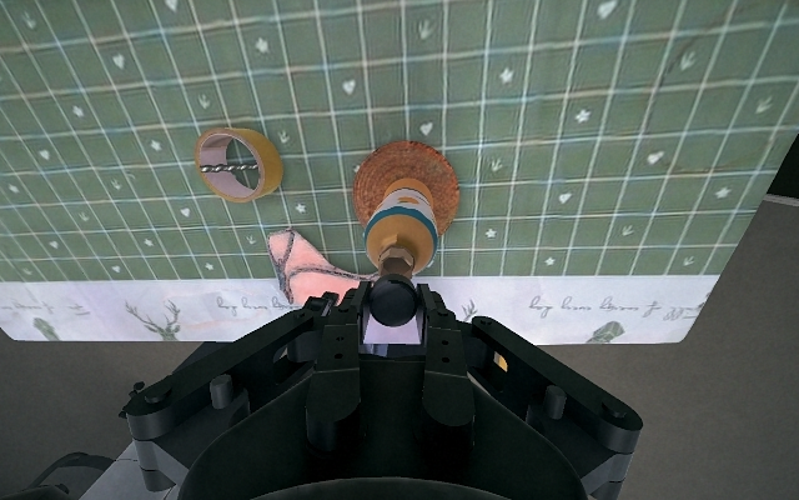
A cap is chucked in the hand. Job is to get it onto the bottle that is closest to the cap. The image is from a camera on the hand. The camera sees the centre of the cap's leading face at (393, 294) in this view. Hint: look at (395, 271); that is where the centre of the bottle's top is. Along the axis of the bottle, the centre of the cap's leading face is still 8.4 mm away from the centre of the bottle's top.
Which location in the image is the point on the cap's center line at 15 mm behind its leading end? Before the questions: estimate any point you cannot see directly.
(393, 303)

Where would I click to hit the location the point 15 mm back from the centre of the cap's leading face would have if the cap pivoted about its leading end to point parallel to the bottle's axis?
(390, 308)

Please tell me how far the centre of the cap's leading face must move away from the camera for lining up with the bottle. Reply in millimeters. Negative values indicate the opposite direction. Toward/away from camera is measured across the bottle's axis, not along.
-13

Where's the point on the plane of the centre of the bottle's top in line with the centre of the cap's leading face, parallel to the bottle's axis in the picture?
(394, 287)

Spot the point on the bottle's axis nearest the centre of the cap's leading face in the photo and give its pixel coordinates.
(393, 277)

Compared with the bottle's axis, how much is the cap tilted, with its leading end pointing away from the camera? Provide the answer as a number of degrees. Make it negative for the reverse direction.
14

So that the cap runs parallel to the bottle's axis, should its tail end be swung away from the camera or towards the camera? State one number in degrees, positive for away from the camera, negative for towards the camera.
14

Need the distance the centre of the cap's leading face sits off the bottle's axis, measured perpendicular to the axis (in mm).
13 mm
